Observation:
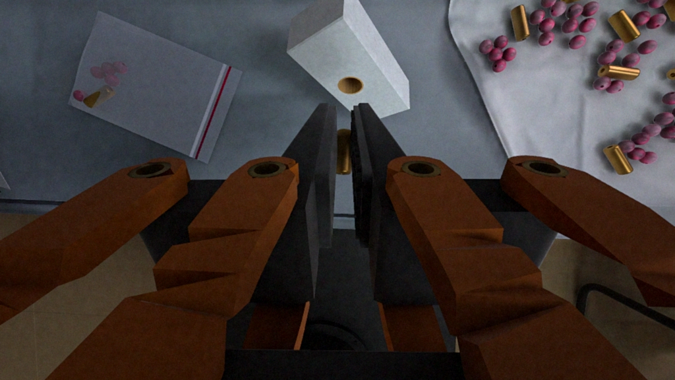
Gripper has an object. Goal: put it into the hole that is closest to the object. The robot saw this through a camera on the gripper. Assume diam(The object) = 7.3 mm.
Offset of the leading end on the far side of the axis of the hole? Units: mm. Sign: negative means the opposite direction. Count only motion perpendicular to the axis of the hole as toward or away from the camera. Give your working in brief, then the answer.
Leading end at (344, 130), hole at (350, 85)
Gap along the axis ≈ 26.3 mm
Pushed straight in, it lands at (347, 81)
Its miss has a component of 4.3 px toward the camera
Scale that way ≈ 1.46 px/mm
Offset = 4.3 / 1.46 = 2.9 mm
=> -2.9

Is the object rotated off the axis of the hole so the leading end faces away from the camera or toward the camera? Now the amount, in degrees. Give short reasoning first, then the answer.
If it were straight, the object would be seen about 59° from end-on
It's seen about 73° from end-on
Its rear end leans 73 - 59 = 14° away from the camera, so its leading end points toward the camera
=> toward, 14°
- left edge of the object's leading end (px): (336, 130)
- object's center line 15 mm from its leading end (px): (343, 164)
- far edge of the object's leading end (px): (344, 132)
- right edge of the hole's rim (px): (362, 86)
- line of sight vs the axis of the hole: 50°
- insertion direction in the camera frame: [0.05, -0.95, 0.30]
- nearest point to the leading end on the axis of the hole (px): (348, 134)
